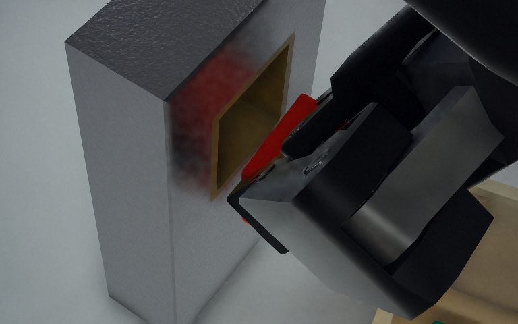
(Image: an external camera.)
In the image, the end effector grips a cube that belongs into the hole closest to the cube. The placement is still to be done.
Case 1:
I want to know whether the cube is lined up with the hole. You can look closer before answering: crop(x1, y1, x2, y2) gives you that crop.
crop(150, 24, 450, 324)
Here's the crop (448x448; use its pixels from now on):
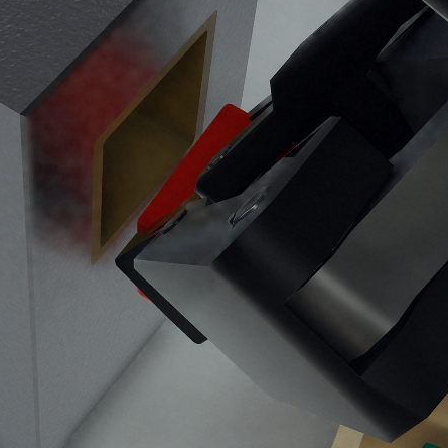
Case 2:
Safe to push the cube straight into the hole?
Not yet. Swing the cube's tail end 2° to the near side, pivoting on its leading end. Turn it 7° clockwise, as seen from its tail end. Shift the cube 6 mm toward the top of the picture and 15 mm to the near side. Then slide it straight in.
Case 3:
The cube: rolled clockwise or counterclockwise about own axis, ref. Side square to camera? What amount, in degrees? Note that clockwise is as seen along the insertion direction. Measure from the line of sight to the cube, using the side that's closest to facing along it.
25° clockwise
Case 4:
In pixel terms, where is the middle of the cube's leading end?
(179, 199)
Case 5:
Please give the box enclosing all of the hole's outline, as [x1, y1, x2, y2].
[99, 28, 208, 249]
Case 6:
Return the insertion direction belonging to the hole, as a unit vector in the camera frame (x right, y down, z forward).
[-0.82, -0.49, 0.29]
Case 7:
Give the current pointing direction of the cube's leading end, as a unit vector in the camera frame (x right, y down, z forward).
[-0.83, -0.50, 0.25]
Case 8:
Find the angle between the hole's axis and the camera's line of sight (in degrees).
71
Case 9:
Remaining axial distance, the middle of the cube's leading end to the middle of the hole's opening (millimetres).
5 mm
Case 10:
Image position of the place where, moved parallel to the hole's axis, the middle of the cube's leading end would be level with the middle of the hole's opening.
(156, 186)
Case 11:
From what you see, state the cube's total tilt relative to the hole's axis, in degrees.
2
